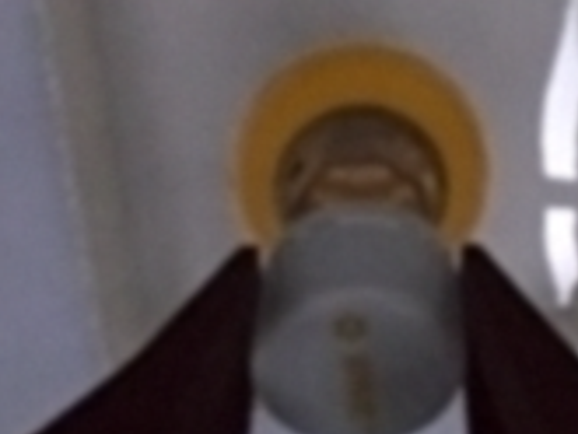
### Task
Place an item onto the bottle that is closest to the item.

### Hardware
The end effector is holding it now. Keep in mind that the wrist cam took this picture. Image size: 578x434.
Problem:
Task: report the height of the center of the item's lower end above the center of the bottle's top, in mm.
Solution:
9 mm

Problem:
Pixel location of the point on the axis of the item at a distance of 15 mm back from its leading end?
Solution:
(359, 354)

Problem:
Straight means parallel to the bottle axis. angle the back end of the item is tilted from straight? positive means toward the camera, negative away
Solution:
-22°

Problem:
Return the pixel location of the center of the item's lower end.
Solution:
(360, 278)

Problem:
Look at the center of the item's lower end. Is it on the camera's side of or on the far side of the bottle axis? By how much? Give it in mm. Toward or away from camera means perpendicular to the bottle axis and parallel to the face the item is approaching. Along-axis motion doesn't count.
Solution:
Far side, 6 mm

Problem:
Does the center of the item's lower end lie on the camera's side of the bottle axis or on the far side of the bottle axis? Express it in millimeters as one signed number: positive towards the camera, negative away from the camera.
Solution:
-6

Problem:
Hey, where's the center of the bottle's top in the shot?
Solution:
(361, 226)
